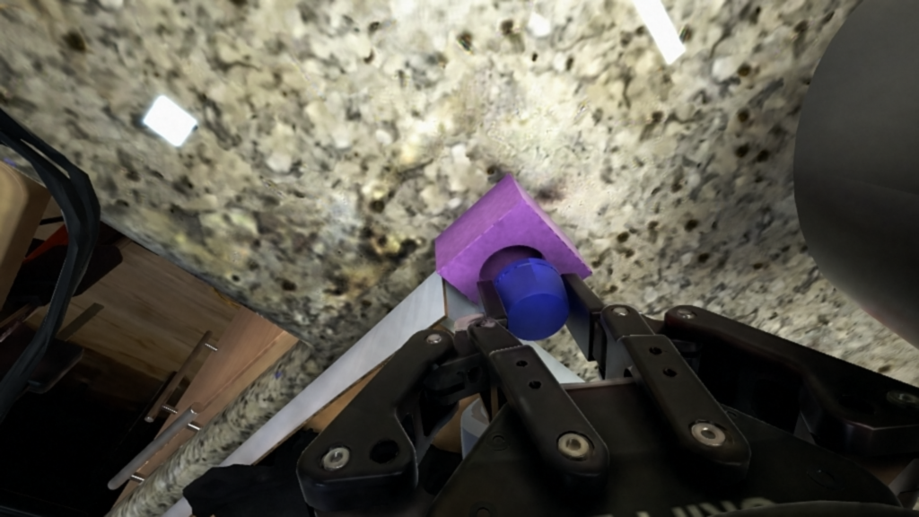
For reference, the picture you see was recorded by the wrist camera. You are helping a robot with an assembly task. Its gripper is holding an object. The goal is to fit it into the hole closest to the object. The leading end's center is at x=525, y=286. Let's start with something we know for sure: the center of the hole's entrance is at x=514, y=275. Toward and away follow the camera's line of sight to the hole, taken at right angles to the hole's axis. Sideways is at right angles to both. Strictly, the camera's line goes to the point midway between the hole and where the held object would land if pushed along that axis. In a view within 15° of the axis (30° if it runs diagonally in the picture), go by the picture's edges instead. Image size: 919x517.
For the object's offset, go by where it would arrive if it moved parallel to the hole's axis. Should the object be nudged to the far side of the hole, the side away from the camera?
No

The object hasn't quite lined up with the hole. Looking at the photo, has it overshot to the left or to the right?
It has overshot to the right.

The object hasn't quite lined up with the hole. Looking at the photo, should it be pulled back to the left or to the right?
It should be pulled back to the left.
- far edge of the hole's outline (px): x=523, y=301
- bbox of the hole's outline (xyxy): [479, 245, 549, 303]
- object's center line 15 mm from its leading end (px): x=533, y=307
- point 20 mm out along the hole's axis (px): x=523, y=302
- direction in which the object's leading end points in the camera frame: [-0.08, -0.53, 0.84]
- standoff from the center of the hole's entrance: 6 mm
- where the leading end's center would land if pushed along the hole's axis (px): x=522, y=278
